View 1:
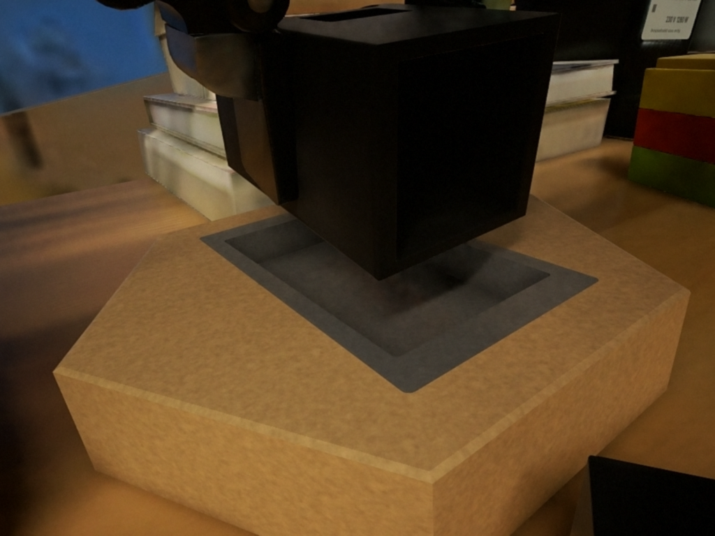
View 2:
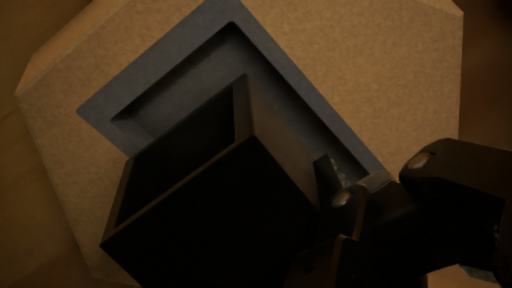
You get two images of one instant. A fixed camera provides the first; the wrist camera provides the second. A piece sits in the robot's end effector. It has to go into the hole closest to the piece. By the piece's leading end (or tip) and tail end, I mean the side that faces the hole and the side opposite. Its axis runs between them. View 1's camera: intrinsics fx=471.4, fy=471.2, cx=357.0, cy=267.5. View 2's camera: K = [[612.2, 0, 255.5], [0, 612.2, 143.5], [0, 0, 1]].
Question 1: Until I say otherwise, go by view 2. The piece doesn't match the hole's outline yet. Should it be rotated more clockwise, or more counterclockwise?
It should be rotated more counterclockwise.
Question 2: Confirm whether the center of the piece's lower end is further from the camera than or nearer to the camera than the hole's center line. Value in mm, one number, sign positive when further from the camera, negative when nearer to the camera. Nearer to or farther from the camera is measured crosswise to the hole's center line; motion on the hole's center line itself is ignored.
8.2
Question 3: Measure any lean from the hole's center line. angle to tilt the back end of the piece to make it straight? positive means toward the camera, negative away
-9°
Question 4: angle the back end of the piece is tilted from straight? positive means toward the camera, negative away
+9°
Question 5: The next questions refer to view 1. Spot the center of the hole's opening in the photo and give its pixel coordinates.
[363, 255]
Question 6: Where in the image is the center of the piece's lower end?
[356, 187]
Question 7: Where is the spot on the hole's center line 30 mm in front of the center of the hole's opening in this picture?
[354, 146]
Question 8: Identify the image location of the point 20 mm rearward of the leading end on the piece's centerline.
[352, 115]
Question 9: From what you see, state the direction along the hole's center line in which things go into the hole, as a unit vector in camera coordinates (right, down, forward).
[0.08, 0.90, 0.42]
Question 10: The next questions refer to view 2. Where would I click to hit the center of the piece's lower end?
[267, 213]
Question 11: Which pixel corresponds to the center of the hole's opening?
[258, 160]
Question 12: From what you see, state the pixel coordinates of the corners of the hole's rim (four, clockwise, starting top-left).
[107, 119], [232, 19], [389, 195], [277, 266]
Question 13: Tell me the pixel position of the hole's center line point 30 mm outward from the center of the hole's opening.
[269, 220]
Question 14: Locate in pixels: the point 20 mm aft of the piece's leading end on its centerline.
[273, 250]
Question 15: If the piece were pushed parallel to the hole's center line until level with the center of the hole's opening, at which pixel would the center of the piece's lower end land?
[261, 180]
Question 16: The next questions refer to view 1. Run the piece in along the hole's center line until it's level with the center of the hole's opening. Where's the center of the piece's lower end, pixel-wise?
[361, 244]
